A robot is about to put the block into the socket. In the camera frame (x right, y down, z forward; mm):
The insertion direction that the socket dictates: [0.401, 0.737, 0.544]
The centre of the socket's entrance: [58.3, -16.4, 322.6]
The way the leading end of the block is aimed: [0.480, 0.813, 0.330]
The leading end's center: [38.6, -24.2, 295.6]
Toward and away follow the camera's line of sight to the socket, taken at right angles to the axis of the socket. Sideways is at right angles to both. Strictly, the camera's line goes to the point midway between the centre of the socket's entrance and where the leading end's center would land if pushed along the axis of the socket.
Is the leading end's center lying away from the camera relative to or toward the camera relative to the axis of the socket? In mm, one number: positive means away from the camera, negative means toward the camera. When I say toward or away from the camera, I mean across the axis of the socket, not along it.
-16
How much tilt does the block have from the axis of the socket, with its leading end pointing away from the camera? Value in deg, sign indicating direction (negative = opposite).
-13
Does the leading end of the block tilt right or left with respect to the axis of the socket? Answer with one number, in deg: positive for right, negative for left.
5
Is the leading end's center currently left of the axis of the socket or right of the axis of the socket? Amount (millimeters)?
Left, 11 mm
